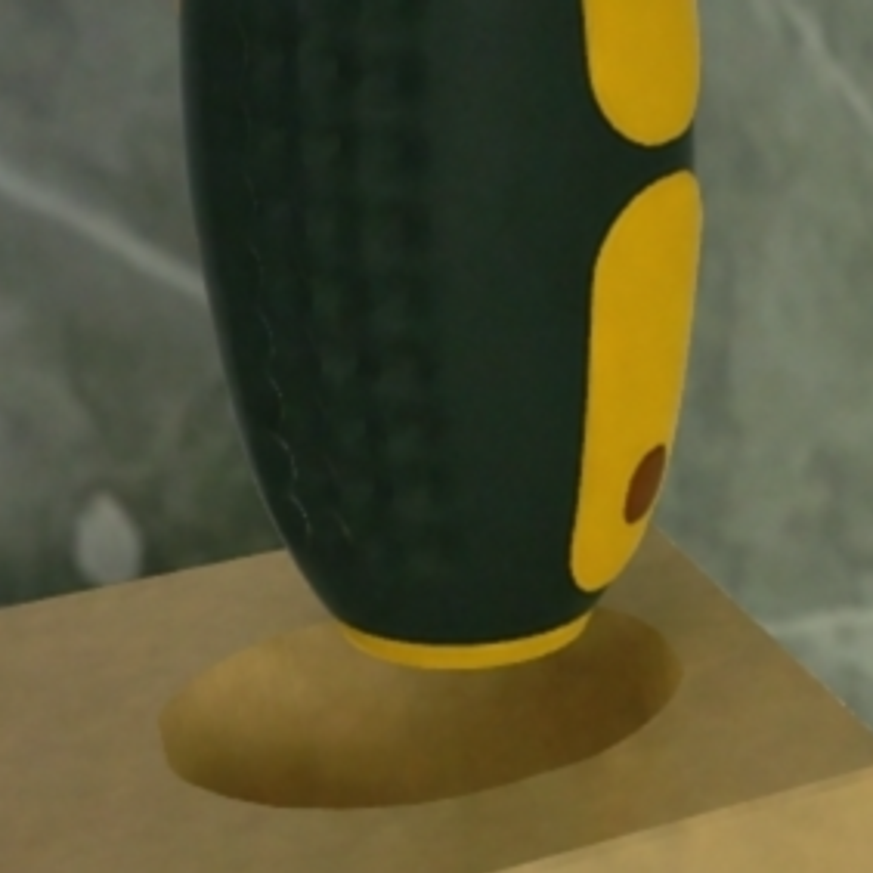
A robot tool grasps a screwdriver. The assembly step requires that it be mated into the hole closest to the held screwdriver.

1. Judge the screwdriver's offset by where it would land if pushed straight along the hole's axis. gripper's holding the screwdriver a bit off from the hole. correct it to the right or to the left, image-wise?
to the left

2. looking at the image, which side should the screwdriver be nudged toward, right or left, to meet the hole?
left

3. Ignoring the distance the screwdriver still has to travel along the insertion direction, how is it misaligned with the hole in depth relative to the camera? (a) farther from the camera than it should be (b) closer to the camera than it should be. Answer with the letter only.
a

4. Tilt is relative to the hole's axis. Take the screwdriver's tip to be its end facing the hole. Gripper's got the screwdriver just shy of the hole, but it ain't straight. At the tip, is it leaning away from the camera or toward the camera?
Away

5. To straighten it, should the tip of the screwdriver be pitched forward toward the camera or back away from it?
The tip should be pitched forward toward the camera.

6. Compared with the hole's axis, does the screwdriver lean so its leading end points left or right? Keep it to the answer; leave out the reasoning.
left
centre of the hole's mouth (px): (424, 693)
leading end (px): (466, 624)
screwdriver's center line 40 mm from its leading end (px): (444, 65)
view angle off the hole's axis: 65.1°
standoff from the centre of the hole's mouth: 3.9 mm
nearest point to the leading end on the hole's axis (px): (415, 644)
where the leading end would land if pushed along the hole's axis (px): (475, 672)
